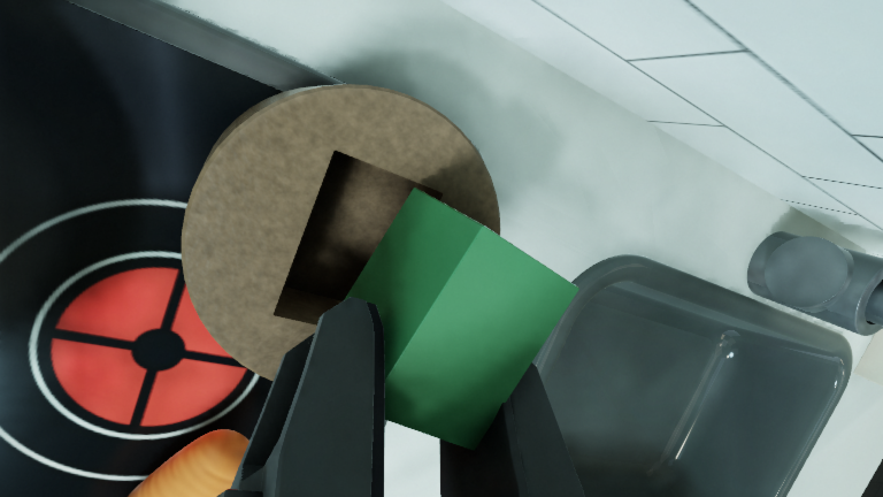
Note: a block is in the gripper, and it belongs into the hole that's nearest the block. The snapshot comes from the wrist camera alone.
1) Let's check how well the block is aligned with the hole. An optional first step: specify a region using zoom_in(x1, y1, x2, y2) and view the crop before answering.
zoom_in(140, 30, 570, 460)
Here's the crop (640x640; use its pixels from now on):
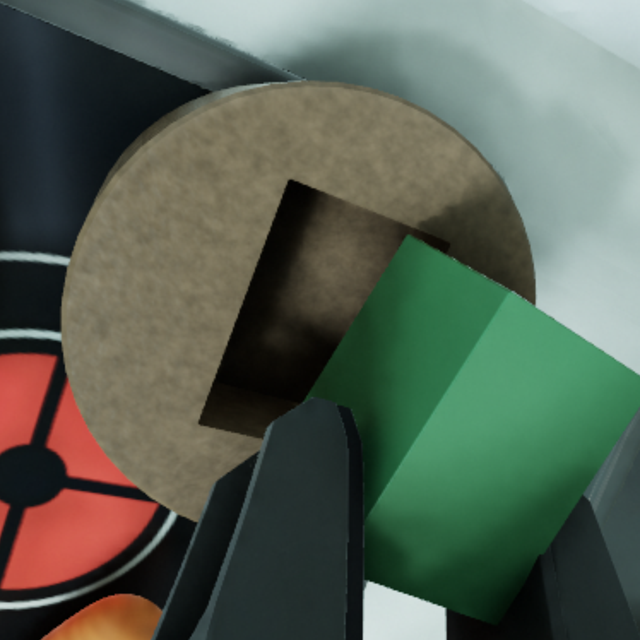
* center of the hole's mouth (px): (328, 330)
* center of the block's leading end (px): (408, 369)
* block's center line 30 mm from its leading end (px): (481, 448)
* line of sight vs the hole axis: 22°
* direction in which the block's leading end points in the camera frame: [-0.37, -0.29, 0.88]
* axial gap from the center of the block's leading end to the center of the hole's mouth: 2.0 mm
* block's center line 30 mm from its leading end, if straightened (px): (481, 447)
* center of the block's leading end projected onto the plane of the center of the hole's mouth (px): (404, 365)

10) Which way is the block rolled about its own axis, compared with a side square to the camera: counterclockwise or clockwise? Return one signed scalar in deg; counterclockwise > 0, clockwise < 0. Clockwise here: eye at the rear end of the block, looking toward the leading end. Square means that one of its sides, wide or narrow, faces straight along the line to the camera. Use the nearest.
17

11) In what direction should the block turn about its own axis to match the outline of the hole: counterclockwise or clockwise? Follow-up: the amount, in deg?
counterclockwise, 11°

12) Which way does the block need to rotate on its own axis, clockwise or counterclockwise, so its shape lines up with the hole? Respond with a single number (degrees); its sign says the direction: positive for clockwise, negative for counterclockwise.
-11

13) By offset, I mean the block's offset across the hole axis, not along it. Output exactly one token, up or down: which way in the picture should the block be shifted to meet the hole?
up

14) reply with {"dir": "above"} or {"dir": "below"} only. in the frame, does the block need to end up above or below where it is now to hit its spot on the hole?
{"dir": "above"}

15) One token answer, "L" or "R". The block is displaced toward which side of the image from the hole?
R

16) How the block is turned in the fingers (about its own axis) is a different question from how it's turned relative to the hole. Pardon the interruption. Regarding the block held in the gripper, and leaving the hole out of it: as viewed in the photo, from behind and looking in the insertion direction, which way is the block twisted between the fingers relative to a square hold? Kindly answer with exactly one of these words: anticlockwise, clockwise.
clockwise
